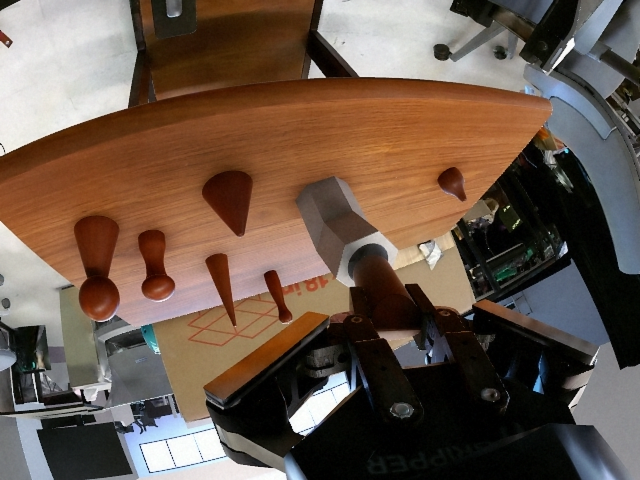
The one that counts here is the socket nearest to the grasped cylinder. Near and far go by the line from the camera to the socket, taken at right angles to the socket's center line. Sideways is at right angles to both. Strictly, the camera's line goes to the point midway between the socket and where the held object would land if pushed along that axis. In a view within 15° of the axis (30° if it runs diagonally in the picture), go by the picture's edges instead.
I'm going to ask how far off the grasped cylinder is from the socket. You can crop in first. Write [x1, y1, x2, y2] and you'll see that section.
[270, 170, 480, 380]
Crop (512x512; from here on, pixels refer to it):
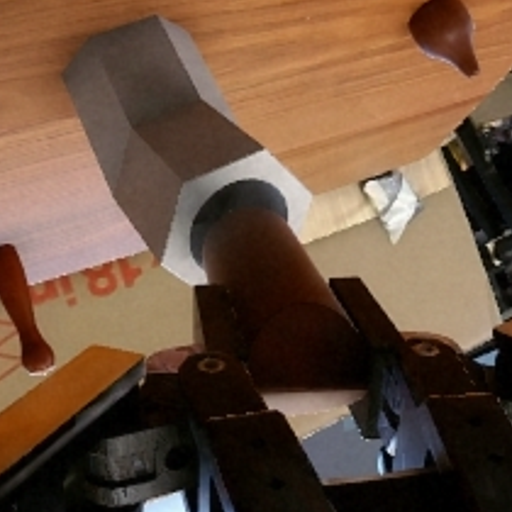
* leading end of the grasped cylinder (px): (249, 252)
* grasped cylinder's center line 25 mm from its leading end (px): (264, 287)
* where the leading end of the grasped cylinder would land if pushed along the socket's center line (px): (231, 233)
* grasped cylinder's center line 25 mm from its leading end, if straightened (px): (293, 298)
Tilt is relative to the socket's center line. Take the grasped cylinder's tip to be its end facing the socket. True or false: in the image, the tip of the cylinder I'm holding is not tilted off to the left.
True
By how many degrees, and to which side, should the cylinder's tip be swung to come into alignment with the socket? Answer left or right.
7 degrees, left
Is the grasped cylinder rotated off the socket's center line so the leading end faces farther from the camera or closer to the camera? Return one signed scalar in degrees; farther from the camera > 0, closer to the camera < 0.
20
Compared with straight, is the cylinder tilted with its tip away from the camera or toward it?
It's tilted with its tip away from the camera.
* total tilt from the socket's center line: 21°
